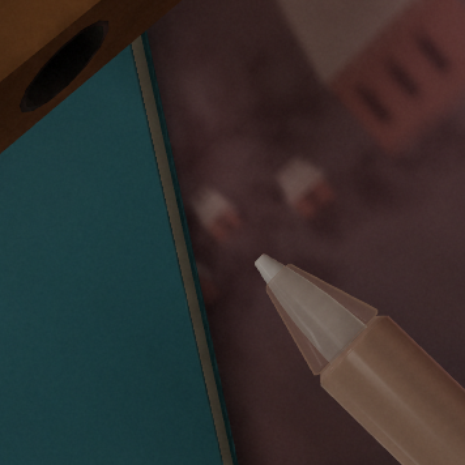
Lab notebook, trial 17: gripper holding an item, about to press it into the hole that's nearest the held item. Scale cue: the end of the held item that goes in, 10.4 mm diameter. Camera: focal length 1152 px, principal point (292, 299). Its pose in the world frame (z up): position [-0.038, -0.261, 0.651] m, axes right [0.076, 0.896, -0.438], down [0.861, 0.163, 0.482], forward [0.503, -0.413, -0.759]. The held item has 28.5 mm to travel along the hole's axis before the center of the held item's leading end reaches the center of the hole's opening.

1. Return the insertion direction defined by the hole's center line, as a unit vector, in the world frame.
[-0.67, -0.74, 0.00]
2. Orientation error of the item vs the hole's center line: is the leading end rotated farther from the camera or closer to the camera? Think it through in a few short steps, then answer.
Leading end at (259, 258)
20 mm back along its center line: (393, 388)
If it were straight, that would be at (391, 387)
The difference has a component of 3.0 px closer to the camera
At about 1.34 px/mm, that's 3.0 / 1.34 = 2.2 mm
Its rear end leans asin(2.2 / 20) = 6° that way, so its leading end points farther from the camera
Final answer: Farther
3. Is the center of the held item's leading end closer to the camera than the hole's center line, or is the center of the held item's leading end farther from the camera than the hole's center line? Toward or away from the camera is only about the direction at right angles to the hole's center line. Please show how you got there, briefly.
Leading end at (259, 258), hole at (65, 66)
Gap along the axis ≈ 28.5 mm
Pushed straight in, it lands at (68, 73)
Its miss has a component of 6.8 px farther from the camera
Scale that way ≈ 2.37 px/mm
Offset = 6.8 / 2.37 = 2.9 mm
Final answer: Farther
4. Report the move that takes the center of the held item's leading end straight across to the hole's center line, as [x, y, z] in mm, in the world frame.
[-1.5, 1.4, 2.0]
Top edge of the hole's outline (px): (103, 26)
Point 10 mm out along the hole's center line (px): (134, 133)
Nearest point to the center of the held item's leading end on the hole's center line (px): (260, 256)
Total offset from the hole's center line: 2.9 mm
